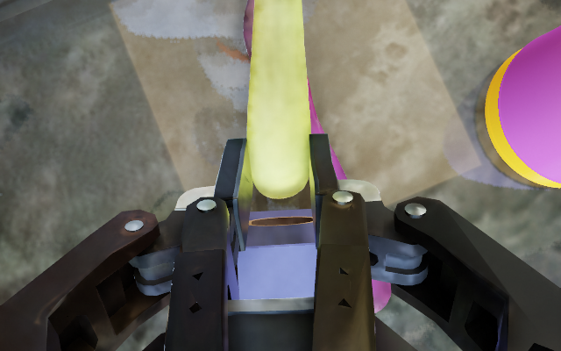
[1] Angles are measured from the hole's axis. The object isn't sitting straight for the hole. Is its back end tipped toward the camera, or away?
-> Toward
